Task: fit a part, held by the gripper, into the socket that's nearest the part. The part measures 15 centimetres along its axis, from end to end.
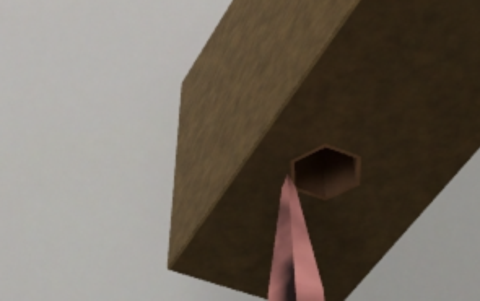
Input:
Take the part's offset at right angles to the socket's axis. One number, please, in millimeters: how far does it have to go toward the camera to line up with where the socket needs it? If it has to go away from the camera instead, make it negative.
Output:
-2.3 mm

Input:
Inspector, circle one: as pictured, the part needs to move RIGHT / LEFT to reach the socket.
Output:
Right

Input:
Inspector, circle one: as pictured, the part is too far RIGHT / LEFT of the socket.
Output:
Left
